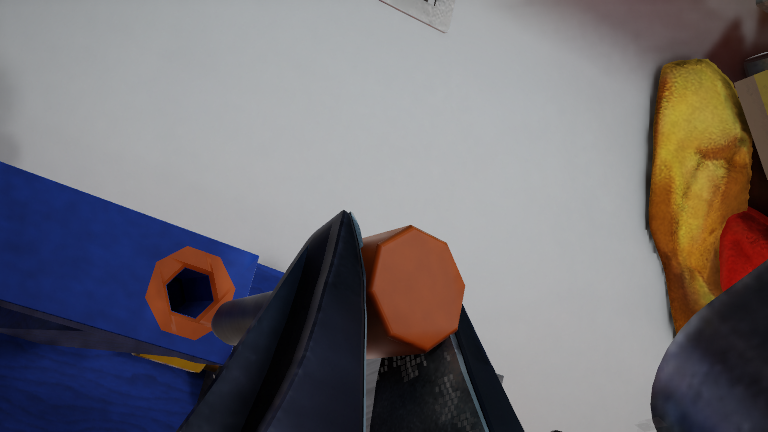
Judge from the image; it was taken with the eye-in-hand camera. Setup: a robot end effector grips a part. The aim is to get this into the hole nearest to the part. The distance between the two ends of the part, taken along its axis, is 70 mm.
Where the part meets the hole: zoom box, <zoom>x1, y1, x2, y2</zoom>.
<zoom>110, 242, 300, 432</zoom>
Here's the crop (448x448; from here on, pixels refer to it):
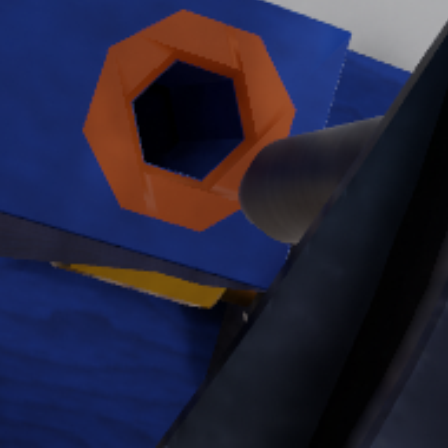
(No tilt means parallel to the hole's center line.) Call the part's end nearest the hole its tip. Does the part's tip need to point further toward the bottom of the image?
No
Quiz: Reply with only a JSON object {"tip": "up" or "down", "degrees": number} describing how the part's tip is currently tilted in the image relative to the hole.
{"tip": "down", "degrees": 5.0}
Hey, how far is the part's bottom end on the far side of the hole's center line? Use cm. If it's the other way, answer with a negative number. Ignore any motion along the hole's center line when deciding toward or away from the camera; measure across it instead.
-0.21
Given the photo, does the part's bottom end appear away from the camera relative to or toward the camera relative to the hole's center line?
toward
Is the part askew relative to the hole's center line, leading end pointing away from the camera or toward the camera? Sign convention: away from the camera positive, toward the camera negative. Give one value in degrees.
-5.7
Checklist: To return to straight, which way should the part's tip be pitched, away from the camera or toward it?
The tip should be pitched 5.7° away from the camera.
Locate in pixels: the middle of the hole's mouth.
(192, 120)
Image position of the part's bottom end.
(268, 195)
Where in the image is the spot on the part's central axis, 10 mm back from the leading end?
(319, 185)
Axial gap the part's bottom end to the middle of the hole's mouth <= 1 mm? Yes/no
no
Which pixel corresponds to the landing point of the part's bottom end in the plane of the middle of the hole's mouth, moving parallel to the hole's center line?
(174, 194)
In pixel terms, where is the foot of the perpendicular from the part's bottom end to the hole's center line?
(287, 113)
